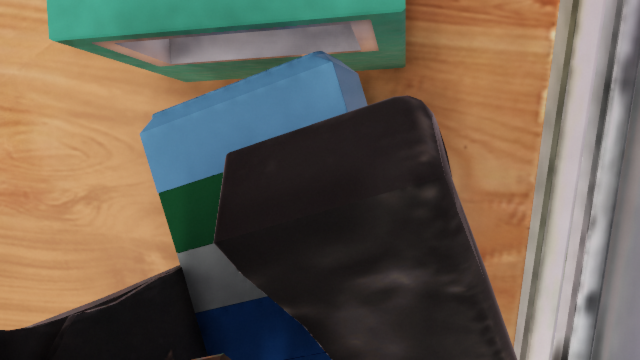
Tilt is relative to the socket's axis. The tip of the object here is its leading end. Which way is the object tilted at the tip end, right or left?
Left

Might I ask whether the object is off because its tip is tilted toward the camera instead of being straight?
No

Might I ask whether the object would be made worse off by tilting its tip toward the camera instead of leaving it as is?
No

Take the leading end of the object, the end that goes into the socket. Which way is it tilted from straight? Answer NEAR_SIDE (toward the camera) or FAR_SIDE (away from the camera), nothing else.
FAR_SIDE

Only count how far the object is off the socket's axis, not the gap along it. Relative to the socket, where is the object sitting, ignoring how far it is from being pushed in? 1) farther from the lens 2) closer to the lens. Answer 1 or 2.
1

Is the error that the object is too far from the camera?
Yes
